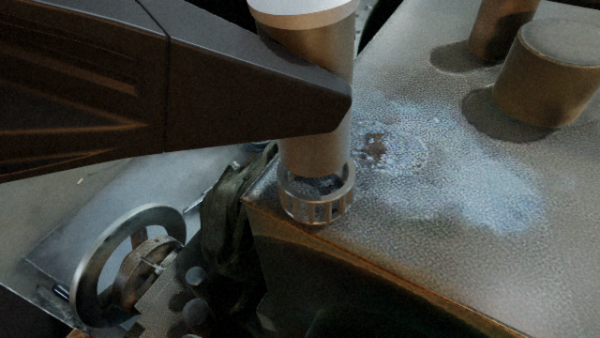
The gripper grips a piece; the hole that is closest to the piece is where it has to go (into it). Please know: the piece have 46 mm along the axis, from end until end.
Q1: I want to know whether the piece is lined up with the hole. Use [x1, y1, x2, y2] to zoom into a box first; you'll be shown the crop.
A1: [200, 0, 510, 310]
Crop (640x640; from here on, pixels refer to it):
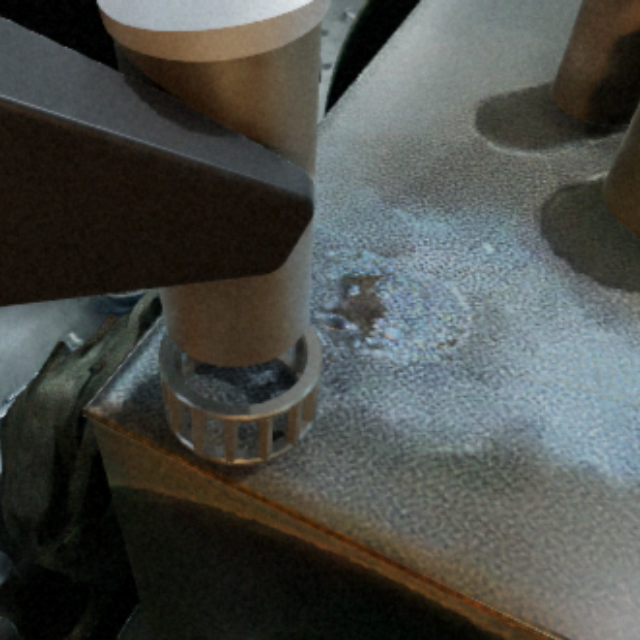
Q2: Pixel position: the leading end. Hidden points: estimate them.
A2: (236, 312)
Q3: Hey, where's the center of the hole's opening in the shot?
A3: (240, 350)
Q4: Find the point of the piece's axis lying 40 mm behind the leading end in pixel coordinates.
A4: (217, 31)
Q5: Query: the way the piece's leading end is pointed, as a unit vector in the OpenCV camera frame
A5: [0.08, 0.63, 0.77]
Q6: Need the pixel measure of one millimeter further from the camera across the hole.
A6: 5.1
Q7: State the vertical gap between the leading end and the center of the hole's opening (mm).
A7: 11 mm
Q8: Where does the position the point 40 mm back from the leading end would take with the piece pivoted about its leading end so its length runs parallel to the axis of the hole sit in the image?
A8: (234, 27)
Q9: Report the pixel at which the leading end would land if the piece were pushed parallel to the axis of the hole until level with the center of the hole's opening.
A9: (237, 363)
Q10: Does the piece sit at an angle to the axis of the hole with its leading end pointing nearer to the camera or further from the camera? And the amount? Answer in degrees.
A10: Further, 1 degree
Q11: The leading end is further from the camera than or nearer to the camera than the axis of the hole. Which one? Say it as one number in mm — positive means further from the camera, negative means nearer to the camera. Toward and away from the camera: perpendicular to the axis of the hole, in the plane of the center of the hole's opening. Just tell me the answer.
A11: -2
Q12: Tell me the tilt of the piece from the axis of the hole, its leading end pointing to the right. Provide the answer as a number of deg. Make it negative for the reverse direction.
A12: 2
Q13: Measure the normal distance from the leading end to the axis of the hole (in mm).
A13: 3 mm
